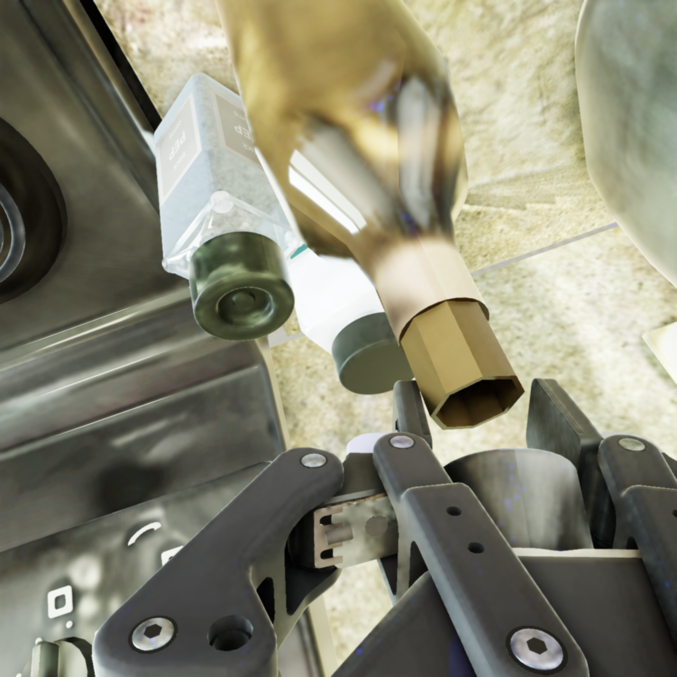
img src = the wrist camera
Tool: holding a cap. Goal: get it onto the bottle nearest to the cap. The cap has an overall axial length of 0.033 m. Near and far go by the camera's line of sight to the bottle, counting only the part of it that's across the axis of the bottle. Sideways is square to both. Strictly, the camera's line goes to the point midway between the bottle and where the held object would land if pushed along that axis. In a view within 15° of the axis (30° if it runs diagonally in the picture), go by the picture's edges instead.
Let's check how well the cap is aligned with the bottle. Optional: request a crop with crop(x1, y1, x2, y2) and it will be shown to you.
crop(350, 320, 630, 600)
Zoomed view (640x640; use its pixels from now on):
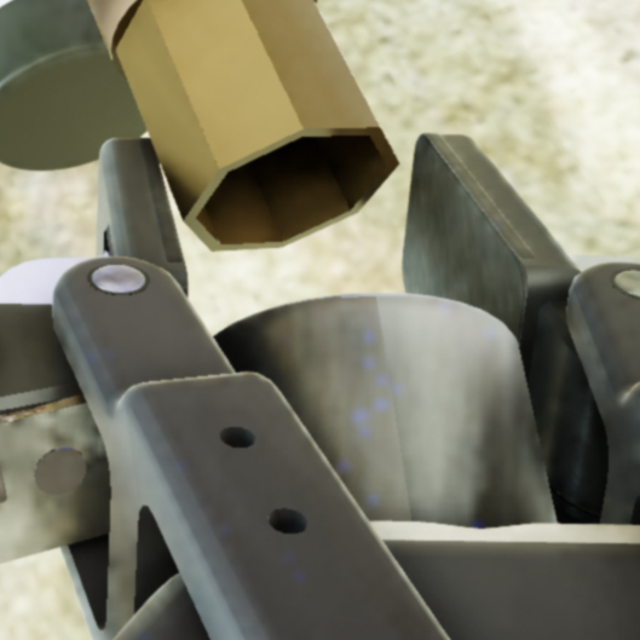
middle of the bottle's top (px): (292, 192)
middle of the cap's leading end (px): (350, 350)
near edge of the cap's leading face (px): (323, 289)
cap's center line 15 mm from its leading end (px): (373, 504)
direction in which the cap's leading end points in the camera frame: [0.02, -0.83, 0.56]
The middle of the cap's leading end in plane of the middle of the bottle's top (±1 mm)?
no
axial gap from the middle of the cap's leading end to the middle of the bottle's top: 22 mm
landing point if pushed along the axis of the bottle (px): (268, 168)
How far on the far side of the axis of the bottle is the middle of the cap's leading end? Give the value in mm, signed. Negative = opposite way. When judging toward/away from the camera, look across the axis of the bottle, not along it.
-7
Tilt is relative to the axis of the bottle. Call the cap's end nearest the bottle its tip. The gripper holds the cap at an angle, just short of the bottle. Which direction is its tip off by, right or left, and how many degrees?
Right, 15.4 degrees
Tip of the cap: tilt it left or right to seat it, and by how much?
Left by 15.4°
